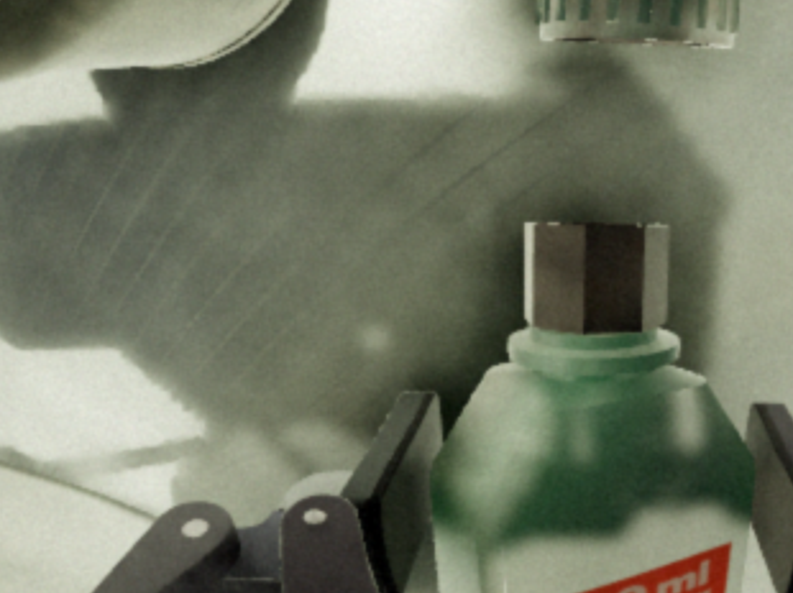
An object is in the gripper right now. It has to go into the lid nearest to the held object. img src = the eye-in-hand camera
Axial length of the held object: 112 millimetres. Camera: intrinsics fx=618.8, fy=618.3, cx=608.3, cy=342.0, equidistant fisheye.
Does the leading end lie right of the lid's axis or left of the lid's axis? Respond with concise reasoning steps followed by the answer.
Leading end at [595, 222], lid at [636, 40]
Gap along the axis ≈ 31.1 mm
Pushed straight in, it lands at [603, 39]
Its miss has a component of 32.0 px left
Scale that way ≈ 6.33 px/mm
Offset = 32.0 / 6.33 = 5.1 mm
Answer: left

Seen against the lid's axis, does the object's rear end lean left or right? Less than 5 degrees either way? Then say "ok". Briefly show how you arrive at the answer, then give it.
Leading end at [595, 222]
50 mm back along its center line: [590, 494]
If it were straight, that would be at [586, 462]
The difference has a component of 5.9 px right
At about 5.08 px/mm, that's 5.9 / 5.08 = 1.2 mm
Its rear end leans asin(1.2 / 50) = 1° that way, so its leading end points left
Answer: ok

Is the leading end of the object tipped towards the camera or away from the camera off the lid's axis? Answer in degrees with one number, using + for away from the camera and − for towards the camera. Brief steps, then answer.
If it were straight, the object would be seen about 104° from end-on
It's seen about 91° from end-on
Its rear end leans 104 - 91 = 13° towards the camera, so its leading end points away from the camera
Answer: 13
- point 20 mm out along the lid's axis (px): [629, 162]
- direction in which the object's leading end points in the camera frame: [0.03, -0.98, -0.20]
